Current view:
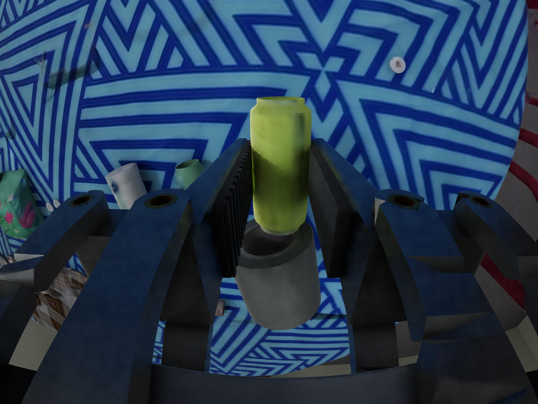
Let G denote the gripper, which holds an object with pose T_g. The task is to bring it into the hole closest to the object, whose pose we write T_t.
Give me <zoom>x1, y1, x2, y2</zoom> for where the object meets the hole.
<zoom>150, 30, 420, 300</zoom>
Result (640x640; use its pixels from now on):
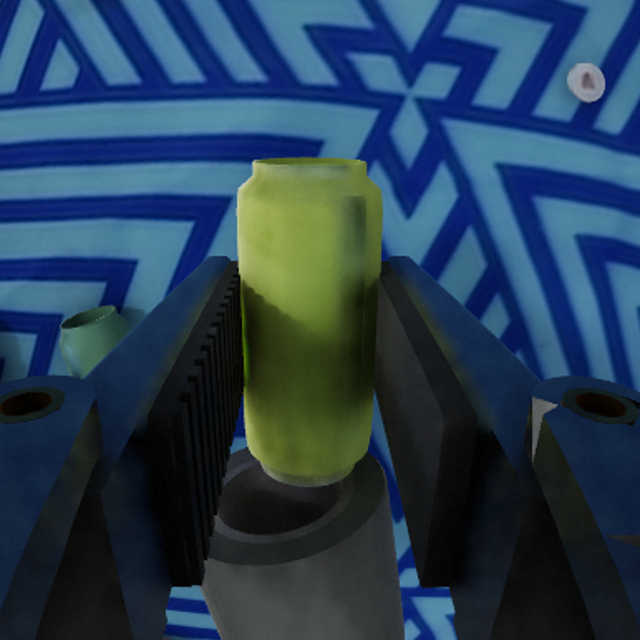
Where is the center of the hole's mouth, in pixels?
[278, 492]
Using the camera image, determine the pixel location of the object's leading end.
[307, 459]
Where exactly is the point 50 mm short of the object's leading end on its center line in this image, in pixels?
[309, 197]
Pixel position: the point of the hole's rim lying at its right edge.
[341, 477]
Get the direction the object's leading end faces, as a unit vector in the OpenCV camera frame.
[0.01, 0.89, 0.47]
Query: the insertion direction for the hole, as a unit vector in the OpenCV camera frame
[0.20, 0.87, 0.45]
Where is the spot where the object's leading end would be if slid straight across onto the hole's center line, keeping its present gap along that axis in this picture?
[275, 481]
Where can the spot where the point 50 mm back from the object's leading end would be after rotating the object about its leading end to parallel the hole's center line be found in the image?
[251, 203]
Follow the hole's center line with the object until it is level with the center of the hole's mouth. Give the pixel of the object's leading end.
[310, 471]
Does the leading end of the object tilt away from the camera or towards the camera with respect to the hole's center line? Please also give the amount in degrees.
Away, 1 deg
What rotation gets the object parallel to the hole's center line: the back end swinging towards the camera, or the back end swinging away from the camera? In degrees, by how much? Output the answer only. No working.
Away, 1 deg
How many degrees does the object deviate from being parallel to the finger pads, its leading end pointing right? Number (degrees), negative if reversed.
0
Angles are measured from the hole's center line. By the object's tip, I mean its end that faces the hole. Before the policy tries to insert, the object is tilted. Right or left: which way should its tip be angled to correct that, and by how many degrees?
Right, 11 degrees
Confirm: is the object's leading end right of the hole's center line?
Yes
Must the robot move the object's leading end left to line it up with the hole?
Yes
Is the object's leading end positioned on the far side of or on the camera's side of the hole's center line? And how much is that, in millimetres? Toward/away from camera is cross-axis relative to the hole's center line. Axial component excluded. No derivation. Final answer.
Far side, 5 mm
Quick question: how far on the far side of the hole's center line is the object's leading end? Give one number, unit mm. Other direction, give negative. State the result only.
+5
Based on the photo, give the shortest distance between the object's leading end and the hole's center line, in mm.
8 mm
